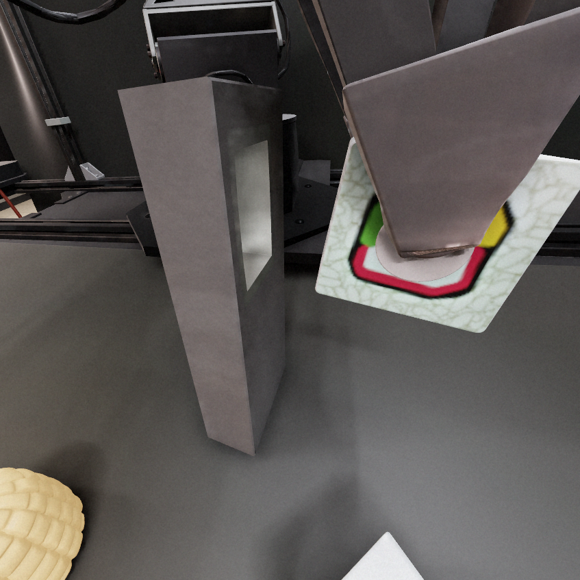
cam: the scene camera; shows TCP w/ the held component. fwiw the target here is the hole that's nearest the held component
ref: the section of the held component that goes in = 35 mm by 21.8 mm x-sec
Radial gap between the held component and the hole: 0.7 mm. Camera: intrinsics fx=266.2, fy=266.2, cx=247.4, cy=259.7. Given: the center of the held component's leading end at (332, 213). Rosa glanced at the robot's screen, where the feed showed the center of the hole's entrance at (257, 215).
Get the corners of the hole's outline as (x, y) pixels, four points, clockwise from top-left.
(232, 151), (268, 139), (272, 255), (246, 292)

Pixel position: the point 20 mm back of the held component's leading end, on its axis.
(421, 228)

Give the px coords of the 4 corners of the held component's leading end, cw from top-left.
(351, 135), (351, 138), (314, 292), (321, 257)

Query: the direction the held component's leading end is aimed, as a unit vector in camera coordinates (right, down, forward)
[-0.94, -0.22, 0.25]

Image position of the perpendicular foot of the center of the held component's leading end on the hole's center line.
(331, 220)

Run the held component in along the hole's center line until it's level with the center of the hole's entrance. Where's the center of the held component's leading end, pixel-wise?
(258, 209)

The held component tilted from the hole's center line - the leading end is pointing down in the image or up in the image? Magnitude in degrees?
Up, 7 degrees

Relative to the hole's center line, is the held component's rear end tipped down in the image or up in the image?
Down

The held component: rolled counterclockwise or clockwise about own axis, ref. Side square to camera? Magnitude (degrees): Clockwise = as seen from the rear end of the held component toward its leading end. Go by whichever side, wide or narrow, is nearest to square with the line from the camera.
Counterclockwise, 16 degrees

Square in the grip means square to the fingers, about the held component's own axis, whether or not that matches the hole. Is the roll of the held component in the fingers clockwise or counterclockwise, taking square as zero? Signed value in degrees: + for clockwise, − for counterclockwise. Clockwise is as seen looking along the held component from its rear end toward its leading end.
-3

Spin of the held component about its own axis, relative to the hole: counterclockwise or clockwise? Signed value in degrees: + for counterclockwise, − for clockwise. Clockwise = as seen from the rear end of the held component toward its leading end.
-3

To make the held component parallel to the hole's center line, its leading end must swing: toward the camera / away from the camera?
Away

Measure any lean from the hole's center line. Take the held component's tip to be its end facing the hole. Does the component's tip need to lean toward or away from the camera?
It needs to lean away from the camera.

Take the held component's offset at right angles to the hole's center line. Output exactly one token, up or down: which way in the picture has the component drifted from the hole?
up

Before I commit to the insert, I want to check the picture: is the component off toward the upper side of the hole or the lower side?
It's off toward the upper side in the picture.
